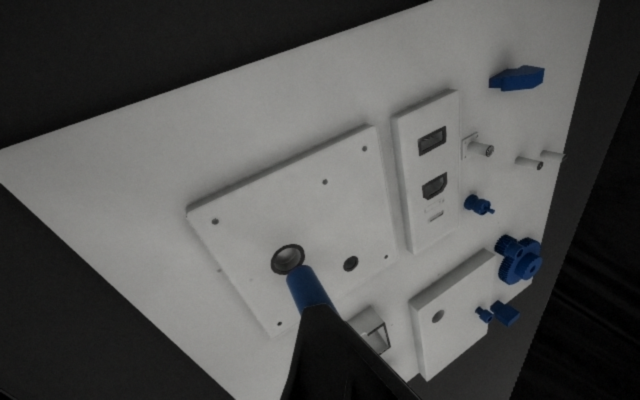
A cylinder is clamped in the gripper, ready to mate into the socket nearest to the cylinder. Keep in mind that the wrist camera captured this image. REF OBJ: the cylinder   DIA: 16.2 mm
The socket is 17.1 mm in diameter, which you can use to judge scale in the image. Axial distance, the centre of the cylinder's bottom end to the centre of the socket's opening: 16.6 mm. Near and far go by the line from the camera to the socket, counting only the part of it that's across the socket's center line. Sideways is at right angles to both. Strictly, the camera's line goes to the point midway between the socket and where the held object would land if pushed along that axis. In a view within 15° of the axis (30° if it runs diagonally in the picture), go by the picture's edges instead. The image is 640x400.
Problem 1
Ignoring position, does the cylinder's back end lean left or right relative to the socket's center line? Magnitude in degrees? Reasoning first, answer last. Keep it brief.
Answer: Leading end at (299, 276)
20 mm back along its center line: (313, 302)
If it were straight, that would be at (314, 301)
The difference has a component of 2.0 px left
At about 2.09 px/mm, that's 2.0 / 2.09 = 1.0 mm
Its back end leans asin(1.0 / 20) = 3° that way, so its leading end points right
Answer: left, 3°
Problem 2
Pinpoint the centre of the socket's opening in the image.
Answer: (288, 260)
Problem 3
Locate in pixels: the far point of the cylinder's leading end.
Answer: (304, 285)
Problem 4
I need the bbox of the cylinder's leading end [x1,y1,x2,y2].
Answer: [285, 264, 313, 288]
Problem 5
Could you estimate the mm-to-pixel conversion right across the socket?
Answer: 1.7
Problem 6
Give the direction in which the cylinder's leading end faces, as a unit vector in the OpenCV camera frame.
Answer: [-0.39, -0.40, 0.83]
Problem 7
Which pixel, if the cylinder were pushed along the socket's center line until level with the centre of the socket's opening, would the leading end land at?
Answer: (289, 259)
